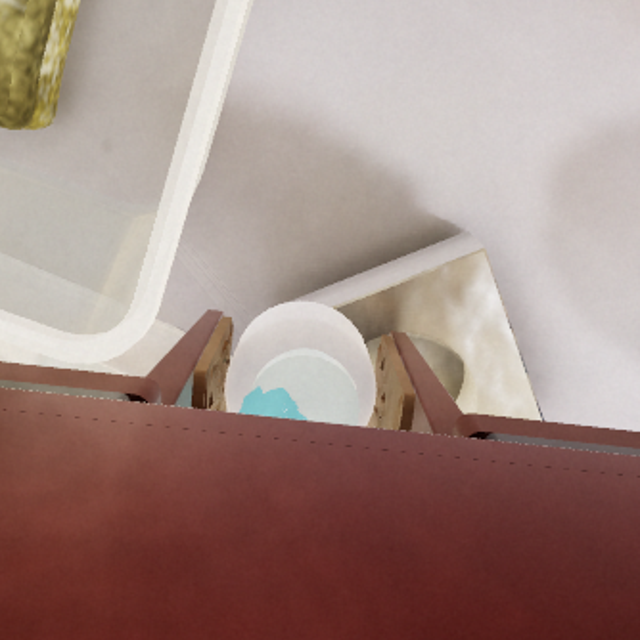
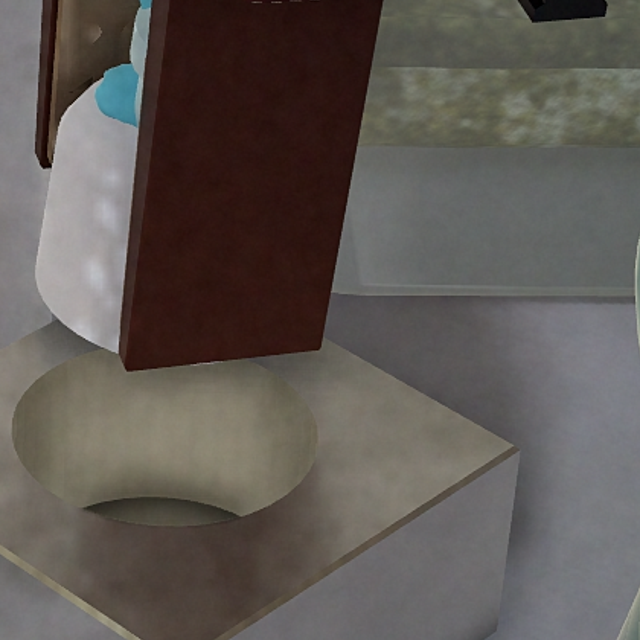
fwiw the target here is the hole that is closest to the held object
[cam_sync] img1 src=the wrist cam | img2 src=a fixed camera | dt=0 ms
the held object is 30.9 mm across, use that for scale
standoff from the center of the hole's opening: 3 mm
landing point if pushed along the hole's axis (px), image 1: (302, 363)
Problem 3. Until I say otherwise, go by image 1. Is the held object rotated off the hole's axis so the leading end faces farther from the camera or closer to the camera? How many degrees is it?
5° farther
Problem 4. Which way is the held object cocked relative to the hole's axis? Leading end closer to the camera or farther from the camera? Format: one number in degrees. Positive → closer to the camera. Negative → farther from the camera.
-5
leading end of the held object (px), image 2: (162, 285)
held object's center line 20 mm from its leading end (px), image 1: (300, 391)
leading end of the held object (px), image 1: (301, 367)
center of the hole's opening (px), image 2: (165, 430)
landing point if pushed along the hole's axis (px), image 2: (161, 304)
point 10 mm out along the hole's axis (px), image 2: (168, 359)
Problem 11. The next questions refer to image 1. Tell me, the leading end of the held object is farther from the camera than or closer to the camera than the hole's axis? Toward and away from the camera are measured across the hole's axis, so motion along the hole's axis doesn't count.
closer
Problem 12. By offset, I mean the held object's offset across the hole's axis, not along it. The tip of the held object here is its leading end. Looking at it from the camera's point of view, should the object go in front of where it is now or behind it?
behind
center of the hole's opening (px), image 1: (403, 404)
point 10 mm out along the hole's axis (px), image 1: (405, 420)
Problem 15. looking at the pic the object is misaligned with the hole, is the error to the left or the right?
to the left
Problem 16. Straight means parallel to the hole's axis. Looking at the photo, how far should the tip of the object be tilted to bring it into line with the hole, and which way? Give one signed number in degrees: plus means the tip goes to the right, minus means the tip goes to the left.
4°
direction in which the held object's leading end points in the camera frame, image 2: [-0.15, 0.80, 0.58]
